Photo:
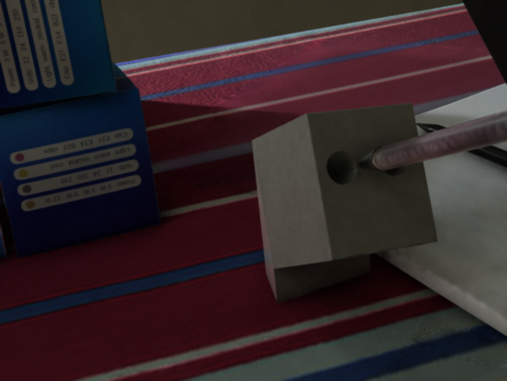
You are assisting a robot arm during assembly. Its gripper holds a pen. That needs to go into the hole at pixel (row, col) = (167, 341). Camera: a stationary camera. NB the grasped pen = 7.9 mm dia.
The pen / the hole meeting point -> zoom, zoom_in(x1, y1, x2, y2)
zoom_in(290, 80, 430, 220)
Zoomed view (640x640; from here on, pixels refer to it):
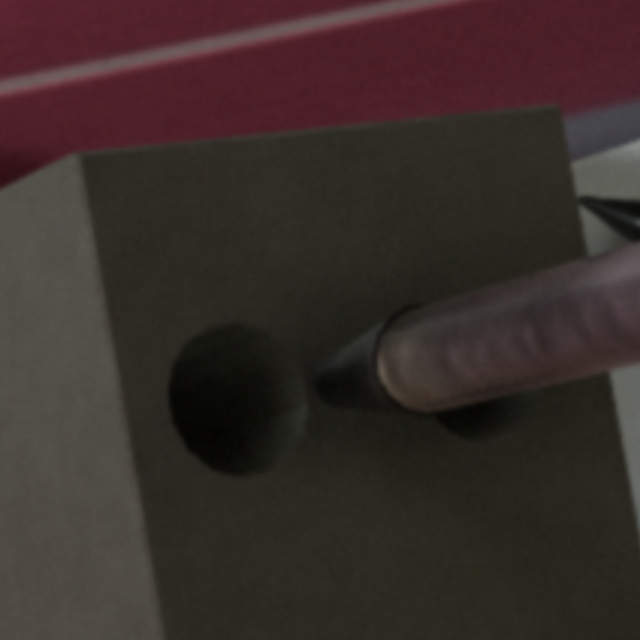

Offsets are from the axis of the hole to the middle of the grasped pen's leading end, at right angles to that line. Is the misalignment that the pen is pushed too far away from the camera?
Yes

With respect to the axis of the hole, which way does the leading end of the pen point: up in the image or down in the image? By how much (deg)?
Up, 1 degree

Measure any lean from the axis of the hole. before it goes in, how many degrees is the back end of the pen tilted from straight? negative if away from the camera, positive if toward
+9°
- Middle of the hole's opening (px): (238, 399)
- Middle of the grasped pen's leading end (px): (335, 384)
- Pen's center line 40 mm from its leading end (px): (566, 323)
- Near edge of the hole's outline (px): (172, 421)
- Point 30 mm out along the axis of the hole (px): (449, 327)
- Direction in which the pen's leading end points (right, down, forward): [-0.26, 0.07, 0.96]
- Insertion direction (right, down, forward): [-0.38, 0.14, 0.91]
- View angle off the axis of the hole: 30 degrees
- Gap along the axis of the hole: 1 mm
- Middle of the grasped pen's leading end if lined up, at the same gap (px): (245, 397)
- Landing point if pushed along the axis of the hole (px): (328, 386)
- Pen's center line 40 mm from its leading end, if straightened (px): (638, 284)
